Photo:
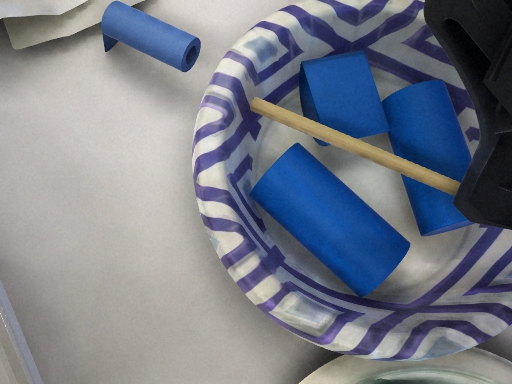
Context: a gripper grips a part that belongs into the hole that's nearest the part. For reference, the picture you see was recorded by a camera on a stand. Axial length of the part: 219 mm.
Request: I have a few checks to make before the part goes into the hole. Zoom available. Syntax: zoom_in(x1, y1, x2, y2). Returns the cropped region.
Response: zoom_in(140, 0, 340, 200)
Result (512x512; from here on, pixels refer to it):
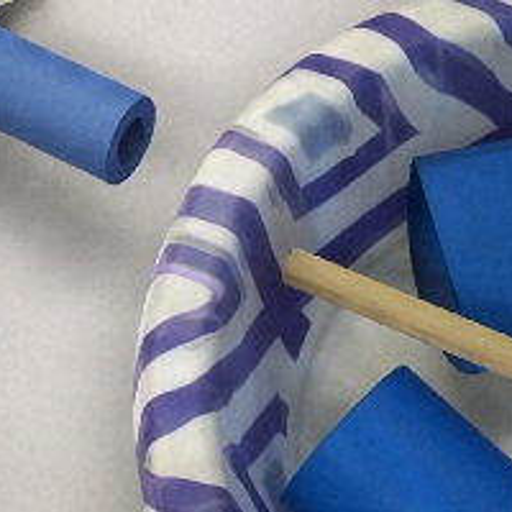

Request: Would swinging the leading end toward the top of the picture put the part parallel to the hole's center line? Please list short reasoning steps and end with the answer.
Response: Leading end at [289, 265]
30 mm back along its center line: [460, 337]
If it were straight, that would be at [460, 347]
The difference has a component of 9.5 px toward the top of the picture
At about 6.67 px/mm, that's 9.5 / 6.67 = 1.4 mm
Its rear end leans asin(1.4 / 30) = 3° that way, so its leading end points toward the bottom of the picture
=> Yes

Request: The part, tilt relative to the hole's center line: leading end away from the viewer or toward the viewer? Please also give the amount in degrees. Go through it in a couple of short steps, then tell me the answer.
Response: If it were straight, the part would be seen about 74° from end-on
It's seen about 68° from end-on
Its rear end leans 74 - 68 = 6° toward the viewer, so its leading end points away from the viewer
=> 6° away

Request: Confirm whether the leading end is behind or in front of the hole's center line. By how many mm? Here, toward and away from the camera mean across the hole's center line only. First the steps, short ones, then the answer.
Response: Leading end at [289, 265], hole at [131, 141]
Gap along the axis ≈ 31.1 mm
Pushed straight in, it lands at [120, 184]
Its miss has a component of 7.8 px away from the viewer
Scale that way ≈ 2.48 px/mm
Offset = 7.8 / 2.48 = 3.1 mm
=> 3.1 mm behind

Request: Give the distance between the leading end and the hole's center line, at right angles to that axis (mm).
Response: 7.5
